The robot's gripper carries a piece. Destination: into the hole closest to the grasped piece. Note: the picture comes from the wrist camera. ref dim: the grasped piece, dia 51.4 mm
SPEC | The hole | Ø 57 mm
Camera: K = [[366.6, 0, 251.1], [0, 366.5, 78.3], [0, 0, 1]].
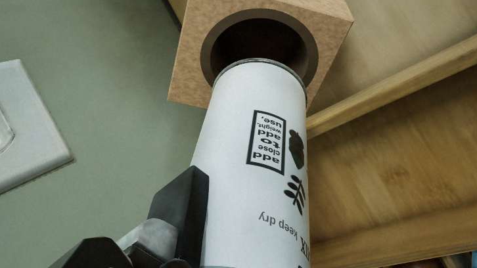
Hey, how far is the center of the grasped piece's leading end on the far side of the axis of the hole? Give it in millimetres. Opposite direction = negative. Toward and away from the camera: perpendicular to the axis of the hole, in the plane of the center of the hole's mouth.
+7

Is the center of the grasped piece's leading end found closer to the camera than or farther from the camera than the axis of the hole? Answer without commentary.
Farther

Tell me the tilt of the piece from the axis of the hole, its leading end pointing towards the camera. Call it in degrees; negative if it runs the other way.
-1

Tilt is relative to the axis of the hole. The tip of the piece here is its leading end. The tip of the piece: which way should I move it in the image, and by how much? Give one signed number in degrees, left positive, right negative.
5°
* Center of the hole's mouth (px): (259, 62)
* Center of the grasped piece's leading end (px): (259, 98)
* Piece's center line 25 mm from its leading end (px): (254, 129)
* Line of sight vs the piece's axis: 38 degrees
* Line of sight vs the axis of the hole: 34 degrees
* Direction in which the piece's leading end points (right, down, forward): [0.10, -0.57, 0.82]
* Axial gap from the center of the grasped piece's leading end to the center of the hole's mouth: 23 mm
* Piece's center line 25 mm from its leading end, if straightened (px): (259, 130)
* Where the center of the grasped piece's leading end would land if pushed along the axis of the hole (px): (258, 73)
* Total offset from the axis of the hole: 7 mm
